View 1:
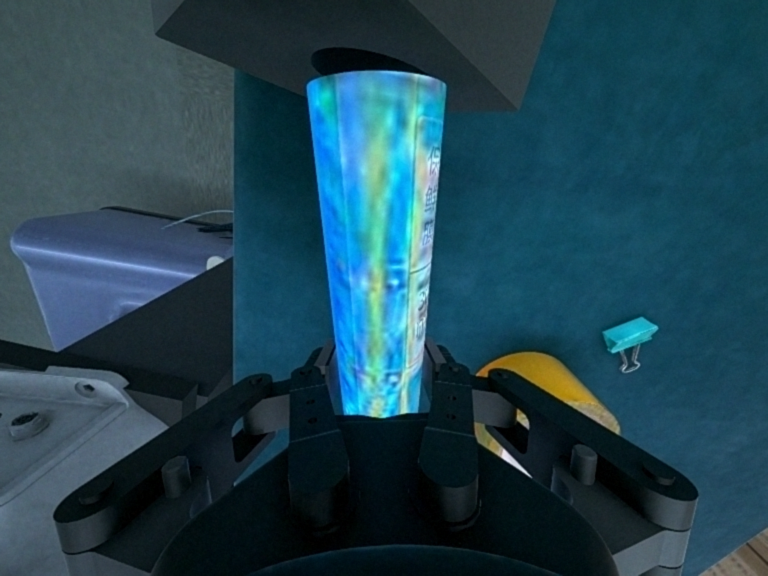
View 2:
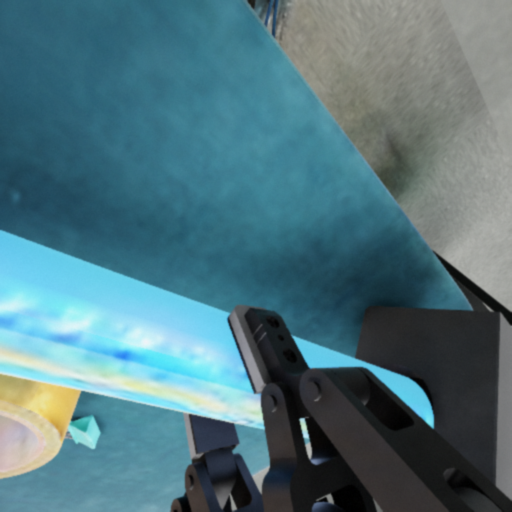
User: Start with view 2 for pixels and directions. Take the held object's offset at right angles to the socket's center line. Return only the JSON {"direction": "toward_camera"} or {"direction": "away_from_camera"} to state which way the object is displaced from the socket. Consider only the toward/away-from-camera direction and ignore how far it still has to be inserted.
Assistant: {"direction": "toward_camera"}
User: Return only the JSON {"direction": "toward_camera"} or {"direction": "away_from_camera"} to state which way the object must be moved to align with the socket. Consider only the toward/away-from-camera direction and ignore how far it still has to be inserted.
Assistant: {"direction": "away_from_camera"}
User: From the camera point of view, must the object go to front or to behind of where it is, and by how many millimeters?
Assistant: To behind, 6.8 mm
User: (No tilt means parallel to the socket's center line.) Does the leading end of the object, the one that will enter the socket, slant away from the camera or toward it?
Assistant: toward
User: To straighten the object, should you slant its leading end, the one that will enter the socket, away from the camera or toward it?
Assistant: away
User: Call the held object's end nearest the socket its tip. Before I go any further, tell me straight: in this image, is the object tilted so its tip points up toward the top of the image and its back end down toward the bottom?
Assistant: Yes
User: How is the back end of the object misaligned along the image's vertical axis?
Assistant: Tilted down
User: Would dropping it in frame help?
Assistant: No
